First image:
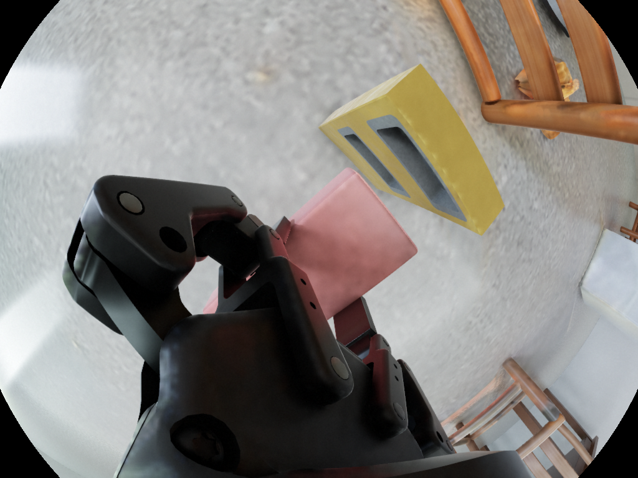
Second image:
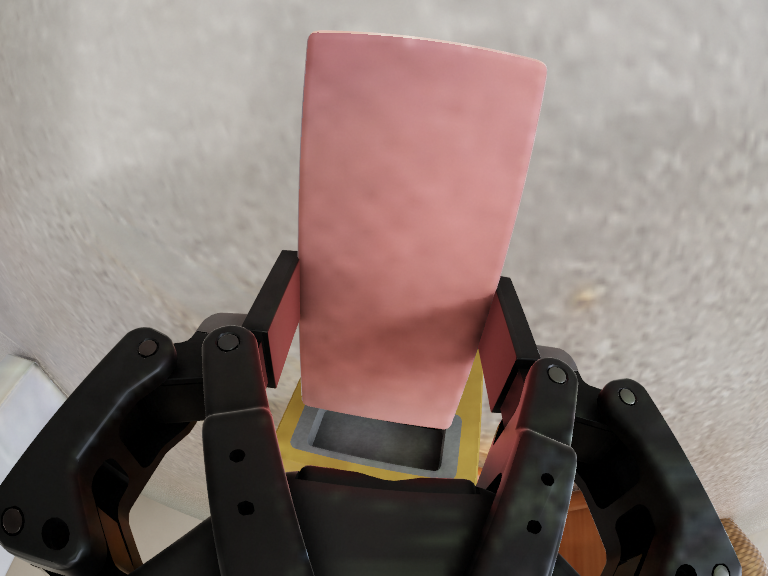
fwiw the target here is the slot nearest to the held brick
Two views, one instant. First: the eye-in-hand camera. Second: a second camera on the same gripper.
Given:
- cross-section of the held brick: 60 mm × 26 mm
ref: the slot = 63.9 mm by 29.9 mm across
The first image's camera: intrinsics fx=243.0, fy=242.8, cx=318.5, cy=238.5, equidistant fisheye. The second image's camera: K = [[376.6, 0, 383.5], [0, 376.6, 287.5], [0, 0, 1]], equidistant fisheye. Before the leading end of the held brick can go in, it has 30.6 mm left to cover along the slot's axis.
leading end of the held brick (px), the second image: [379, 398]
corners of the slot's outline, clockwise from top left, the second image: [323, 395], [447, 418], [440, 472], [304, 444]
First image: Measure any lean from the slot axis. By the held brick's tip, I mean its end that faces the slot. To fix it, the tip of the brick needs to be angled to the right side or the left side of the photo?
It needs to be angled to the left side.
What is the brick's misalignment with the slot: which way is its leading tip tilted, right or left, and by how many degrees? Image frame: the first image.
Right, 6.3 degrees
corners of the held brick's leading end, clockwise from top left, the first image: [348, 165], [356, 170], [420, 251], [405, 235]
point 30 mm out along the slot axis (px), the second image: [379, 397]
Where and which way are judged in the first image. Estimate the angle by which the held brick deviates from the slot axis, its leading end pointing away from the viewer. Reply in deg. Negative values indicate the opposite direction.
-5.4
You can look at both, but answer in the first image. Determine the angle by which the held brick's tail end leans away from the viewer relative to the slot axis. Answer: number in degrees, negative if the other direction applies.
+5.4
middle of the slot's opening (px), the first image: [419, 170]
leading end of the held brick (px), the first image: [385, 207]
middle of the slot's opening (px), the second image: [378, 432]
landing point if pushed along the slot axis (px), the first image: [420, 170]
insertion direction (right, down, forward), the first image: [0.69, -0.72, -0.14]
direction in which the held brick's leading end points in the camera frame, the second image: [-0.11, 0.85, 0.52]
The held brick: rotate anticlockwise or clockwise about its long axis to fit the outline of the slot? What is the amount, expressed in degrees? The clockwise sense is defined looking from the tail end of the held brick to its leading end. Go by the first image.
clockwise, 4.0 degrees
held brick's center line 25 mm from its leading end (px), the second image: [385, 353]
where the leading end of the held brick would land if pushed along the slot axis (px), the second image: [377, 434]
